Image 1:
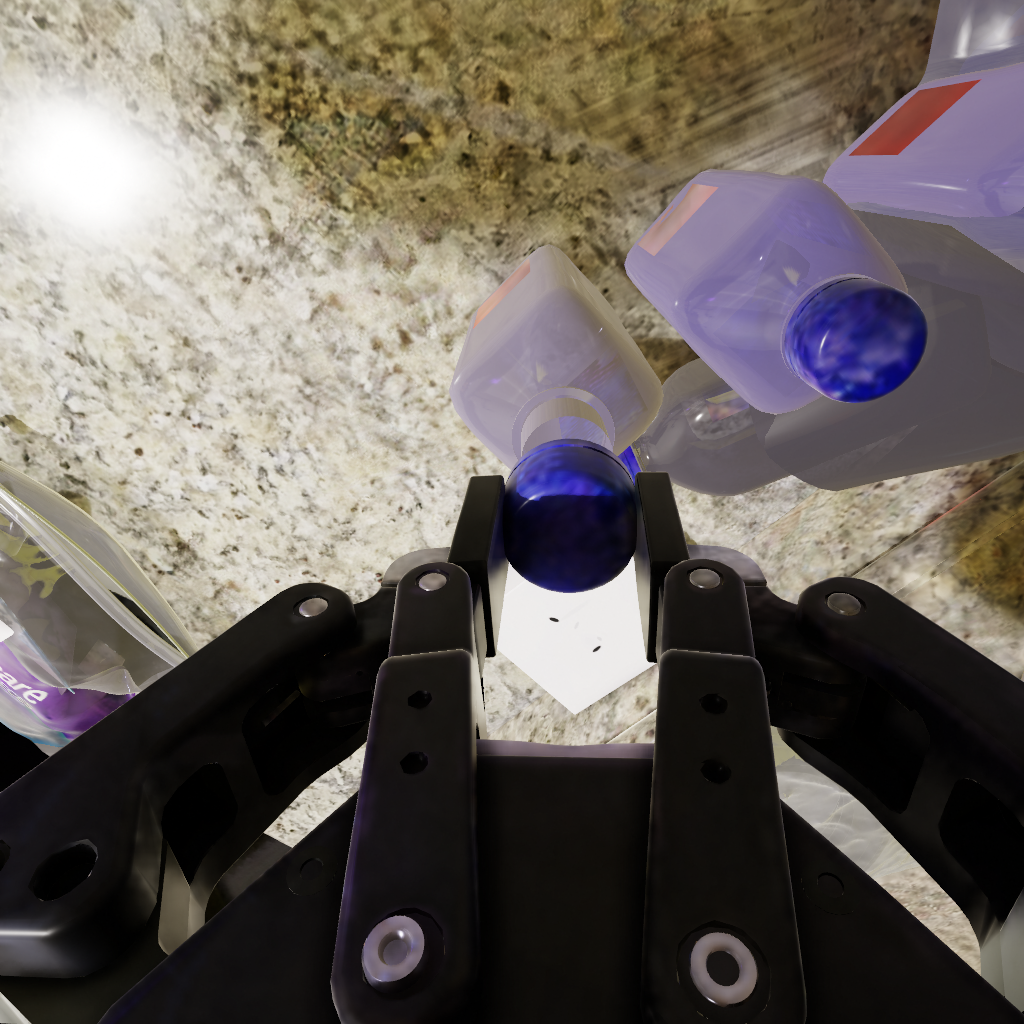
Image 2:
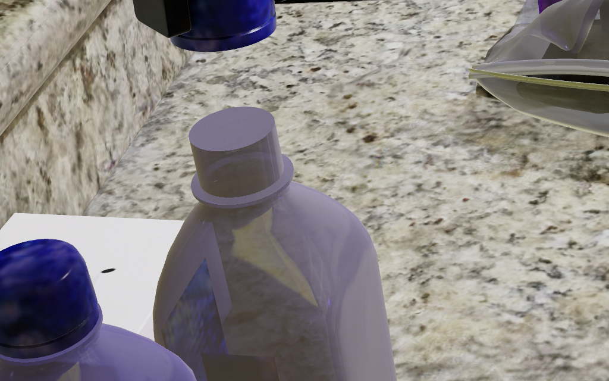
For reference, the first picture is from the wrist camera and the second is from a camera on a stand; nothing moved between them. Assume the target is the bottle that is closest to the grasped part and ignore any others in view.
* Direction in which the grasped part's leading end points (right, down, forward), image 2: [0.11, 0.88, 0.46]
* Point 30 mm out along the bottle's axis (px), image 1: [576, 510]
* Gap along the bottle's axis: 33 mm
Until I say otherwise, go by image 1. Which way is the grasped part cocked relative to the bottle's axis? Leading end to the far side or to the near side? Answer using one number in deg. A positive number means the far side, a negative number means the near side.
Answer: -1
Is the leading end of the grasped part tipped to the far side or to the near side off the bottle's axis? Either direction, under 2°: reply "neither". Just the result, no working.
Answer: neither
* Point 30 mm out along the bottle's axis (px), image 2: [211, 37]
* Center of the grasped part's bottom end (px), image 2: [223, 30]
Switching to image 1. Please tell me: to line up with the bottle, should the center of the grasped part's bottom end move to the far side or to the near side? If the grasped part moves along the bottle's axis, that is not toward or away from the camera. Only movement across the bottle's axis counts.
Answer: Far side
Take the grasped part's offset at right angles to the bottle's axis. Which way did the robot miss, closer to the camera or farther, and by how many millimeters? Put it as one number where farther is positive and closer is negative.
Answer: -5 mm
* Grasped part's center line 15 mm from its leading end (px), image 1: [568, 532]
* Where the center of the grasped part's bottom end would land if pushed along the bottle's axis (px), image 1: [559, 443]
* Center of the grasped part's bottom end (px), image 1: [569, 498]
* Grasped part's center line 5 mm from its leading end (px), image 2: [220, 14]
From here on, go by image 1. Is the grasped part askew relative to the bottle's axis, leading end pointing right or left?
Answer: Right
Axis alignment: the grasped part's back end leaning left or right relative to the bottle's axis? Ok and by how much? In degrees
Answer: Left, 5°
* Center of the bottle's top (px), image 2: [231, 128]
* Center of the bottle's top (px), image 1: [567, 459]
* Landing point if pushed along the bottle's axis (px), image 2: [245, 131]
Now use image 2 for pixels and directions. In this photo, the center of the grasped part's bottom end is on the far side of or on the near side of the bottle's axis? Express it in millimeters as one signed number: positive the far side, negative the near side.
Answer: -4
